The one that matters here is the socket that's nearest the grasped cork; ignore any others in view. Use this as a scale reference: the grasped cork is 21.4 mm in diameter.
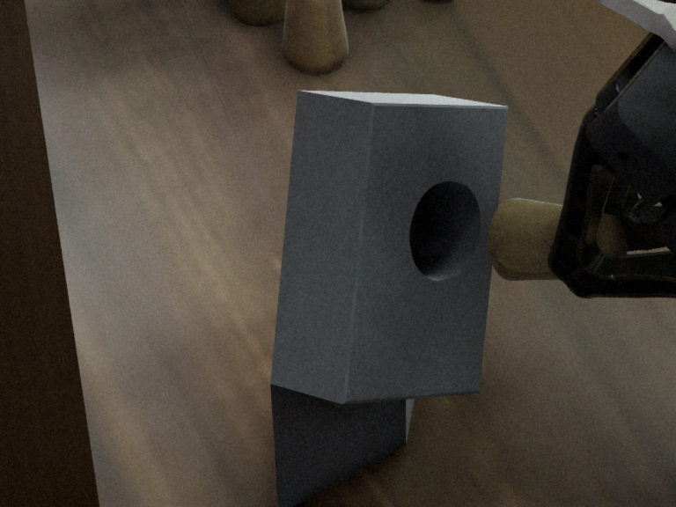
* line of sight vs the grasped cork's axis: 52 deg
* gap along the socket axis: 19.5 mm
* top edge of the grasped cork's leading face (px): (518, 197)
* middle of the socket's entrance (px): (445, 230)
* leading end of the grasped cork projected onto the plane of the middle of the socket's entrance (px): (458, 227)
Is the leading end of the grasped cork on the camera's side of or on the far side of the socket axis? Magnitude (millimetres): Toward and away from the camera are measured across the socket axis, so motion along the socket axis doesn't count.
4.7 mm to the far side
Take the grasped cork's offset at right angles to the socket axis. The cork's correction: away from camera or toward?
Toward the camera.
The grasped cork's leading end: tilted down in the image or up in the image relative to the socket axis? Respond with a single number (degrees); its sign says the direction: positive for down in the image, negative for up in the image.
6
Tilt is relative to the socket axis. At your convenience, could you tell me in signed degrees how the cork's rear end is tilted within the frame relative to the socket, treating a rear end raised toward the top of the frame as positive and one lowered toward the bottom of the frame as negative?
+6°
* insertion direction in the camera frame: [-0.68, -0.16, 0.71]
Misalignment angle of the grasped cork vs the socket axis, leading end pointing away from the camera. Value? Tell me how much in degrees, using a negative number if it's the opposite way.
-4
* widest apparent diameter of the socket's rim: 100 px
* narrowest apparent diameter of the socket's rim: 69 px
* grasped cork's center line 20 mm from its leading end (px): (576, 243)
